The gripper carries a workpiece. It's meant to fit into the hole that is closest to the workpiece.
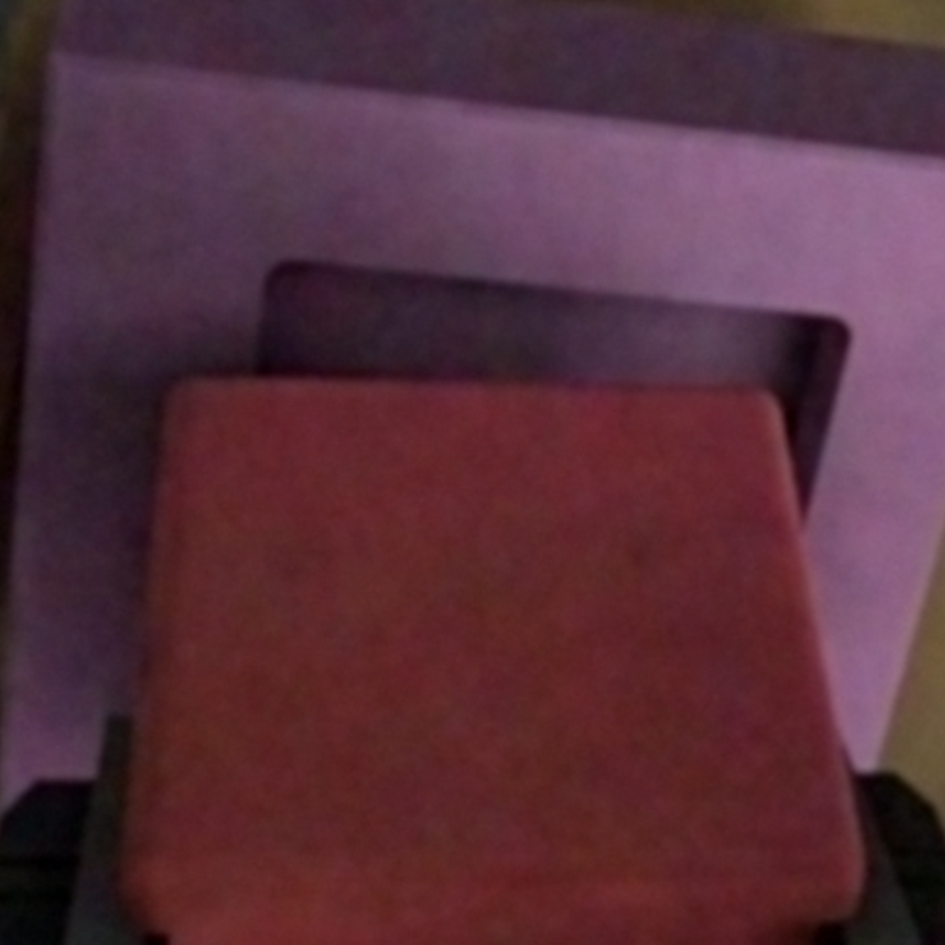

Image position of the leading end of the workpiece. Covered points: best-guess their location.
(460, 587)
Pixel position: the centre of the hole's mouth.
(522, 533)
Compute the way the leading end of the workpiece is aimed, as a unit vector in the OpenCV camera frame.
[-0.10, -0.61, 0.78]
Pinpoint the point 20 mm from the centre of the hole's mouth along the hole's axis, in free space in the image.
(534, 677)
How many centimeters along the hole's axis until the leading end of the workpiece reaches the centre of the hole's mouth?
0.6 cm
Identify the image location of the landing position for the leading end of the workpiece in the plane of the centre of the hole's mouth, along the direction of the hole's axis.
(458, 547)
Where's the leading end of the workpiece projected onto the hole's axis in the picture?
(525, 573)
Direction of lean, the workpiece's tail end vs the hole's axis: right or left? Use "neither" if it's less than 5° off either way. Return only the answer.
neither
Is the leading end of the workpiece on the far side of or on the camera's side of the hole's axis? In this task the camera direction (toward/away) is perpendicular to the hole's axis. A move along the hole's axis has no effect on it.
far side
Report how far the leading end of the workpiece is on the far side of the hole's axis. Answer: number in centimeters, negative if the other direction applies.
0.1
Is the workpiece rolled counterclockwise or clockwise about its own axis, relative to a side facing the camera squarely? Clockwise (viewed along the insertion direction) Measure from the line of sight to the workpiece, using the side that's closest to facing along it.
clockwise
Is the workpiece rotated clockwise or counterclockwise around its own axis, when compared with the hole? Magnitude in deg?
5.1° counterclockwise
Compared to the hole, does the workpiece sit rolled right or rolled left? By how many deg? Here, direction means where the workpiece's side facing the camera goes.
5.1° left
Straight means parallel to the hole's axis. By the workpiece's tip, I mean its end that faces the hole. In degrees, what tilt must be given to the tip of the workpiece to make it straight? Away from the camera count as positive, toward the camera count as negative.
+8.4°
